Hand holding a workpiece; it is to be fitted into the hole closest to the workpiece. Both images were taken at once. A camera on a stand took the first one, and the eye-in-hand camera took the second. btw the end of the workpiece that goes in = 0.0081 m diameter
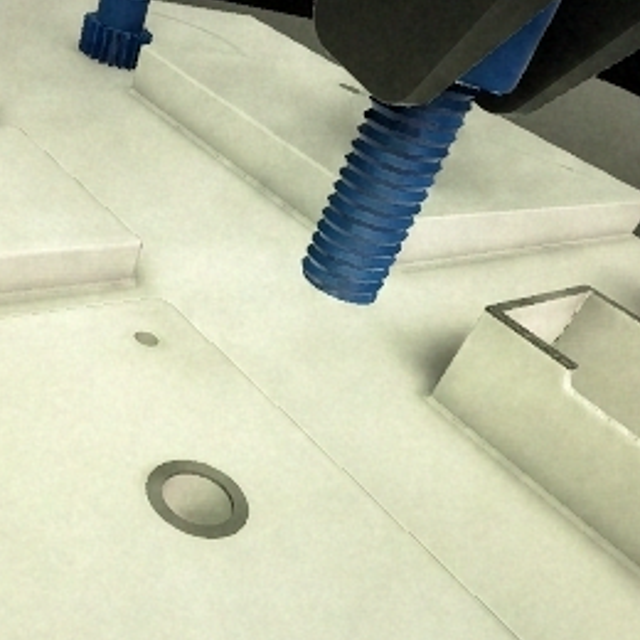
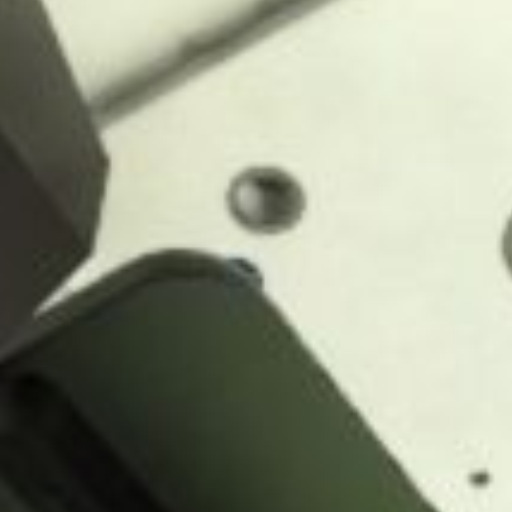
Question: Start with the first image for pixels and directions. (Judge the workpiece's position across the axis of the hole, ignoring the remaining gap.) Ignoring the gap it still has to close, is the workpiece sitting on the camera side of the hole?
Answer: No
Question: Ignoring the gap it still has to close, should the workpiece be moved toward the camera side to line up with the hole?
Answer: Yes
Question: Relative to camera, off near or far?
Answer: Far
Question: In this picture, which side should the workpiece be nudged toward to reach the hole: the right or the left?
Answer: It should be nudged toward the left.
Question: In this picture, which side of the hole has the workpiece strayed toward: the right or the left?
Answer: It has strayed toward the right.
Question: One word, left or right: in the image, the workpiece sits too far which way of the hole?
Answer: right
